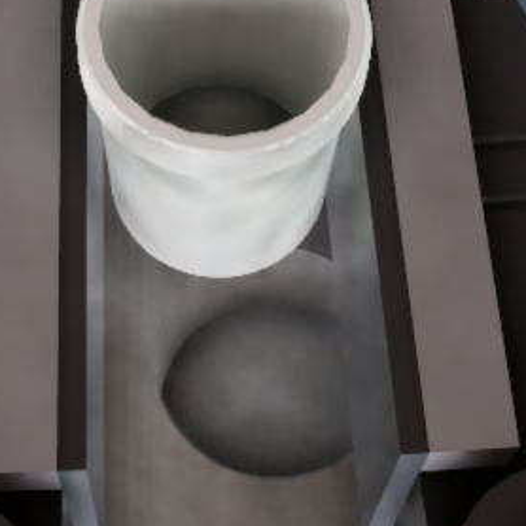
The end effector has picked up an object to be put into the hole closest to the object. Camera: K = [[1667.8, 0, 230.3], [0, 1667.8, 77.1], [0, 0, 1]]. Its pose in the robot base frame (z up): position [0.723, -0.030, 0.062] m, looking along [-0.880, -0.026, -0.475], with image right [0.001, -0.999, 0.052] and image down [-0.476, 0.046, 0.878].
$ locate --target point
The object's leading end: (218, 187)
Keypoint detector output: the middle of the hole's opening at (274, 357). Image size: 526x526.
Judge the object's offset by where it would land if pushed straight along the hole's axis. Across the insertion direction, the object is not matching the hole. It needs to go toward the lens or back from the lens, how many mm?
Toward the lens, 5 mm.

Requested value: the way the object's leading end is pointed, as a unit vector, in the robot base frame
[-1.00, 0.02, 0.02]

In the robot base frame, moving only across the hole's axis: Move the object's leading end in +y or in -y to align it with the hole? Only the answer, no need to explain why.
-y

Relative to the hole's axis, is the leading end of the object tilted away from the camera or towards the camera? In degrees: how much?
towards, 1 degree

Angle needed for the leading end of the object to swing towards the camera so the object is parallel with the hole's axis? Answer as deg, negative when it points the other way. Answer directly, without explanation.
-1

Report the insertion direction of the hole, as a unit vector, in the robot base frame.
[-1.00, 0.00, 0.00]

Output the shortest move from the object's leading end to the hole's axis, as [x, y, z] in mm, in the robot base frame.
[0.0, -4.0, 5.6]
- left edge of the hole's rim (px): (153, 354)
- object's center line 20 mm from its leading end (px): (223, 40)
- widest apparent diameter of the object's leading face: 209 px
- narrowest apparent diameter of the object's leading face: 188 px
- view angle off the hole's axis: 19 degrees
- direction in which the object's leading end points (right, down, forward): [-0.02, 0.49, 0.87]
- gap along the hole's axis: 20 mm
